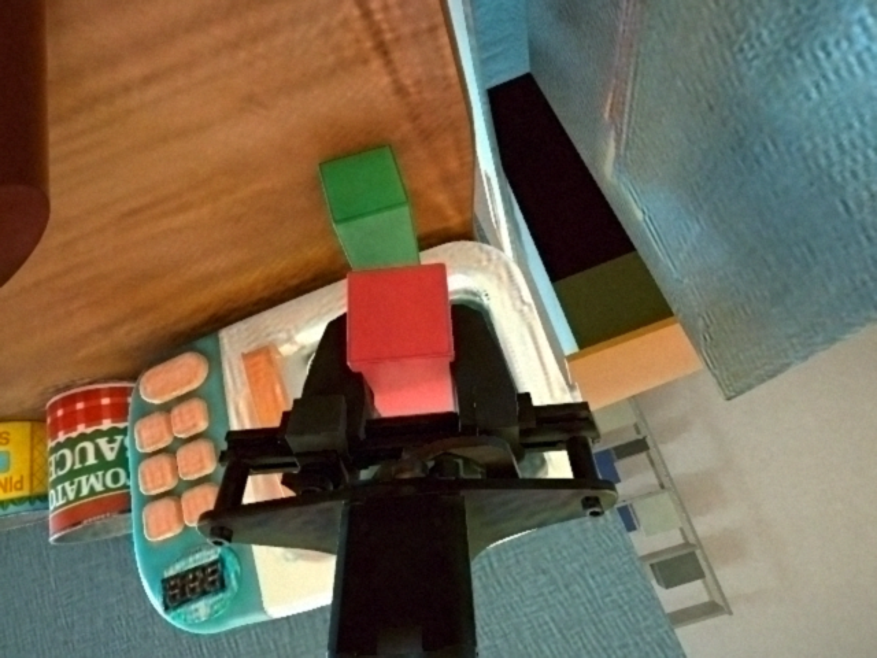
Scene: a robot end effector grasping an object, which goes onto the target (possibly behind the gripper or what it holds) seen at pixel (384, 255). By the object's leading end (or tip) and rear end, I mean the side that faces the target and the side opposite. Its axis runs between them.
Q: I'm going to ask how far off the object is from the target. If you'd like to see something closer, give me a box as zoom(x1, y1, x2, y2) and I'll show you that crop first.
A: zoom(110, 0, 600, 490)
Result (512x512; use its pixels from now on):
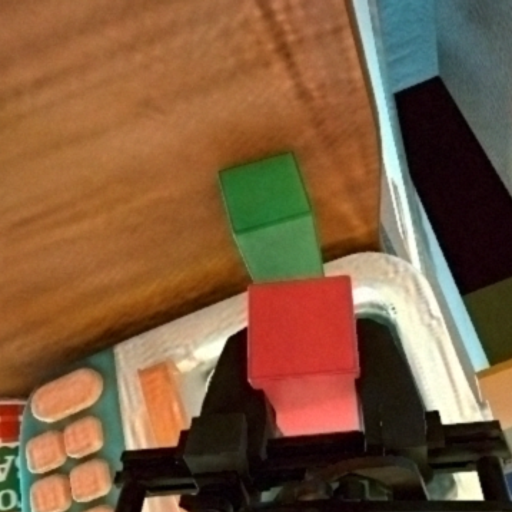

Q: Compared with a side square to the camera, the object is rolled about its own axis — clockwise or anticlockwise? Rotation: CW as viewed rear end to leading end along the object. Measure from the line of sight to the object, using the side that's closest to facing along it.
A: anticlockwise

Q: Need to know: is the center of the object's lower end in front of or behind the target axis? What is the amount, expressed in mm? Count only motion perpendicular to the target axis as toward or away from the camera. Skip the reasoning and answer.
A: in front, 25.3 mm

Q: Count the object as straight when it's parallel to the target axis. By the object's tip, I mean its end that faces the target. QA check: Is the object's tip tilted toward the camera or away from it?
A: The tip is tilted 2.0° away from the camera.

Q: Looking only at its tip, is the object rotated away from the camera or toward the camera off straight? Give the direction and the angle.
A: Away from the camera, 2.0°

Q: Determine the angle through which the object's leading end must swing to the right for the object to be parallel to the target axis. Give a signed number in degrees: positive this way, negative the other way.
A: -12.2

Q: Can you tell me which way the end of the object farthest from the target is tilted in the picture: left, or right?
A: Left

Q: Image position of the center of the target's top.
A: x=286, y=266

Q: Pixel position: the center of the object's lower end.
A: x=310, y=323

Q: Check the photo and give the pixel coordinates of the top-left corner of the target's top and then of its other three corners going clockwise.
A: x=231, y=234, x=314, y=211, x=328, y=291, x=264, y=309

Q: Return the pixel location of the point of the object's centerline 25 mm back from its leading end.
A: x=314, y=394

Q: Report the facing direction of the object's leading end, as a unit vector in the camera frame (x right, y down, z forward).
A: [-0.07, -0.91, 0.40]

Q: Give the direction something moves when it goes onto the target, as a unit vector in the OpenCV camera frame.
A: [-0.28, -0.89, 0.37]

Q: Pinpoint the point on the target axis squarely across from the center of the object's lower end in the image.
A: x=311, y=352

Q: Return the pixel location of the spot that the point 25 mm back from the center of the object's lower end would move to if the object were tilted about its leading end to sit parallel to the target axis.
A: x=331, y=392

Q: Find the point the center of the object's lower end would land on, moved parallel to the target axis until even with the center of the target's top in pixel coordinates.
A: x=282, y=229
